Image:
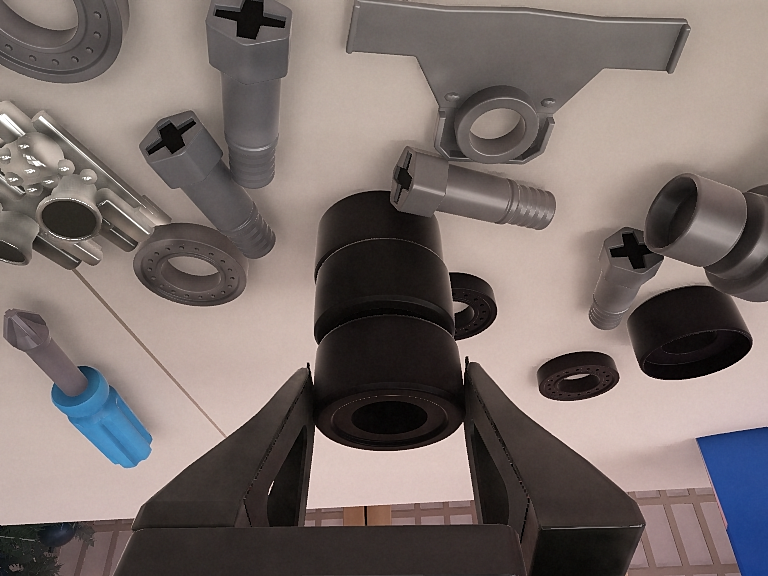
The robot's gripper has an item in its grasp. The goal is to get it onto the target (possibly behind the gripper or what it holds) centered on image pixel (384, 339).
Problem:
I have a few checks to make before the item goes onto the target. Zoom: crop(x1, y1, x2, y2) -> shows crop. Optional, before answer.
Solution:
crop(240, 190, 510, 460)
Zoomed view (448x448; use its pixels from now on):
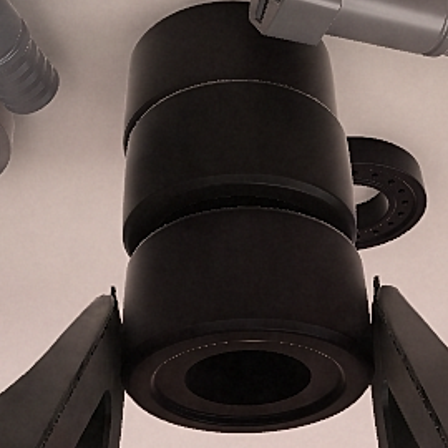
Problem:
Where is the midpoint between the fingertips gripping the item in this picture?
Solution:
x=244, y=315
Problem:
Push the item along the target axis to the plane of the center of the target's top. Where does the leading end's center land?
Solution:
x=244, y=257
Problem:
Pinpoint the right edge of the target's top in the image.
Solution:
x=355, y=244
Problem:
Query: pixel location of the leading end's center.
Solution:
x=244, y=273
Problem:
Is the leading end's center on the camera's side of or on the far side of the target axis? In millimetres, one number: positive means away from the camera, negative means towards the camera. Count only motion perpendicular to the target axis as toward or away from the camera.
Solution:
3.7
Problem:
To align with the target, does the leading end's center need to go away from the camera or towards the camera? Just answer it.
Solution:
towards
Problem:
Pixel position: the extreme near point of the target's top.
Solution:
x=237, y=180
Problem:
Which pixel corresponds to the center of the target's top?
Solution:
x=239, y=247
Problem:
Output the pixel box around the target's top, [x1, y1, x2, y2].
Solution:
[126, 180, 355, 302]
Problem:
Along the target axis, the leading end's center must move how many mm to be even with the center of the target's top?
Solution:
3.4 mm
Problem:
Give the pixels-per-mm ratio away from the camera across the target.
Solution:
2.7
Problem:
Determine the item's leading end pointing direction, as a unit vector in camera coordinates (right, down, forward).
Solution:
[-0.02, -0.78, 0.62]
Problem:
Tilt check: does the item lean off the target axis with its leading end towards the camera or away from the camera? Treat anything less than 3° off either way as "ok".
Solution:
ok
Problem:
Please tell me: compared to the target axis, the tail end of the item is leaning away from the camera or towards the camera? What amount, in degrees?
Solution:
2° towards
